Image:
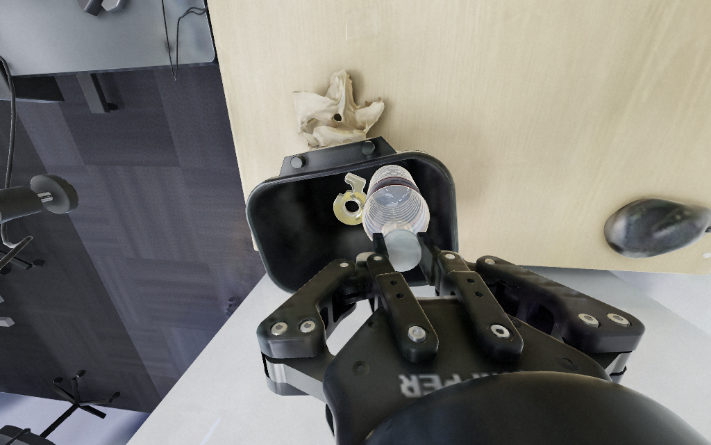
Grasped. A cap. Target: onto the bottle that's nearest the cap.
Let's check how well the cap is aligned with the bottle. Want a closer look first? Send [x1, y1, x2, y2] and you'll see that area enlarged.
[350, 200, 450, 300]
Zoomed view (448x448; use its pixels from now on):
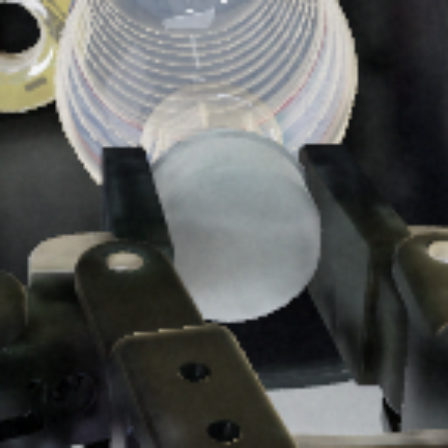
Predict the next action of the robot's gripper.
Swing the cap's tail end 7° left, pivoting on its leading end. Then slide it straight on.
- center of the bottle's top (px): (214, 181)
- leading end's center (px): (221, 211)
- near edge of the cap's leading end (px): (211, 128)
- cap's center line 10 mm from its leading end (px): (233, 241)
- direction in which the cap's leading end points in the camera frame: [0.00, -0.36, 0.93]
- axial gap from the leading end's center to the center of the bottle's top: 0.0117 m
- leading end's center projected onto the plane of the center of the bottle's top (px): (217, 178)
